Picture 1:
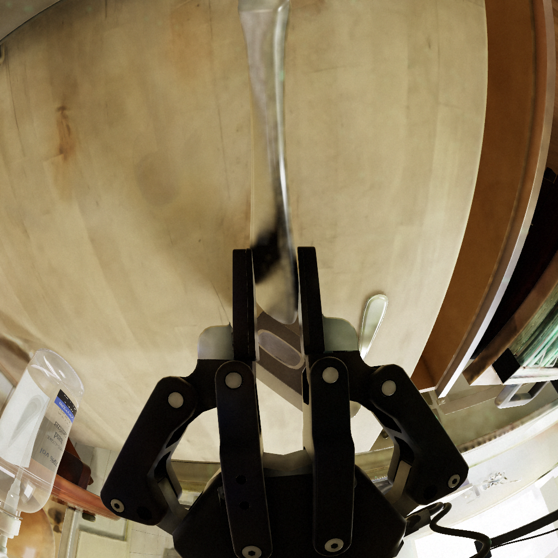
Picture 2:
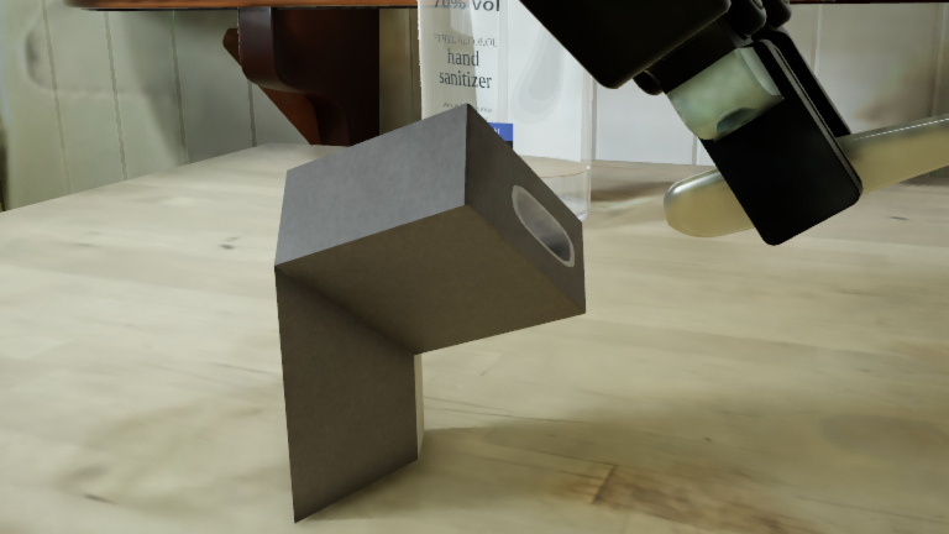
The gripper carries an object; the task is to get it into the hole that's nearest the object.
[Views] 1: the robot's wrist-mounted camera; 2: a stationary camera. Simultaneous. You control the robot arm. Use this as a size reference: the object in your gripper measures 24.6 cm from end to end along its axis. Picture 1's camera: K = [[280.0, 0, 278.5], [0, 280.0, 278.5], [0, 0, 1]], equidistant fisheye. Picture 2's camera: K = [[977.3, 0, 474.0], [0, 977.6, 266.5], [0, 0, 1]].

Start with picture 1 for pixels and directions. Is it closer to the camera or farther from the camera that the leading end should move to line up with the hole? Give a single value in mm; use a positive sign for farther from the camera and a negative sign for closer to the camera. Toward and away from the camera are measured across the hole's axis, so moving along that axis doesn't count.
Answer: -6

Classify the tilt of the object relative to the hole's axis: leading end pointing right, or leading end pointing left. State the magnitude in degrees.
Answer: Left, 1°

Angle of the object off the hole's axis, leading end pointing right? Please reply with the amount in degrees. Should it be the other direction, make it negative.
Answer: -1
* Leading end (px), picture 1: [275, 315]
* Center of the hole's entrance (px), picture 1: [278, 348]
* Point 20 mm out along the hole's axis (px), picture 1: [277, 334]
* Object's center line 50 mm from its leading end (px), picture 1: [271, 242]
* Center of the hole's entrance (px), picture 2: [544, 227]
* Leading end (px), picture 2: [667, 217]
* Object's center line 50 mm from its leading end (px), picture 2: [898, 154]
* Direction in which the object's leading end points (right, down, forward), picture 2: [-0.85, 0.23, 0.48]
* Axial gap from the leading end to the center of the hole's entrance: 30 mm
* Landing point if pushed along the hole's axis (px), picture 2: [552, 250]
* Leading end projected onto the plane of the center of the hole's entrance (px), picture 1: [277, 339]

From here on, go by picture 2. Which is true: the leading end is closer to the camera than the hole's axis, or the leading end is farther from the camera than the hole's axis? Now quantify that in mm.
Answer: Farther, 1 mm

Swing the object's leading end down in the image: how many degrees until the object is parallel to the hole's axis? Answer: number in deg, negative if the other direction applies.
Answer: 0
